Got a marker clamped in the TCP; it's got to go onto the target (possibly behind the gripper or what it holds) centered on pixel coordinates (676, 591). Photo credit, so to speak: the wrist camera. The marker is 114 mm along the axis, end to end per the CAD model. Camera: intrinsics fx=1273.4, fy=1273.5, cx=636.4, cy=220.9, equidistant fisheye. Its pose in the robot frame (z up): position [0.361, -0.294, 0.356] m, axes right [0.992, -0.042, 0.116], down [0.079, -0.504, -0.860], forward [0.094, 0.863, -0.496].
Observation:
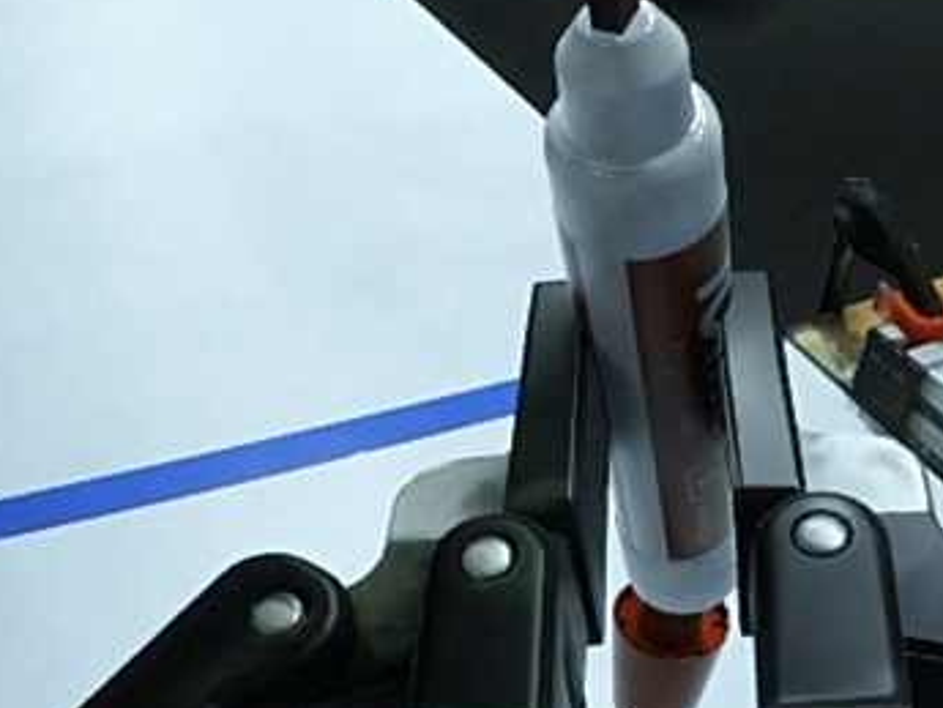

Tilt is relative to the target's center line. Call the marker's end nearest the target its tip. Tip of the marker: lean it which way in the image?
Left
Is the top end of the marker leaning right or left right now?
Left
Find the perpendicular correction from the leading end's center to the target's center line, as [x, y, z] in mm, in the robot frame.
[-0.4, -0.3, 0.0]
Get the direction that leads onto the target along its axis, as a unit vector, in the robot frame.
[0.00, 0.00, -1.00]
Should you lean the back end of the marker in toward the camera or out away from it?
away
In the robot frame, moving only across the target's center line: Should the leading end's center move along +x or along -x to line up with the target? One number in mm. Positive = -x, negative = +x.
0.4
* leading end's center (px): [685, 560]
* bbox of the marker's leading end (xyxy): [625, 508, 744, 614]
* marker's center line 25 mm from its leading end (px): [674, 478]
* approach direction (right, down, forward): [-0.12, 0.86, 0.50]
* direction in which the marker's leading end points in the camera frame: [0.09, 0.67, 0.74]
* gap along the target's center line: 6.6 mm
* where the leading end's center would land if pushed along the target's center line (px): [679, 590]
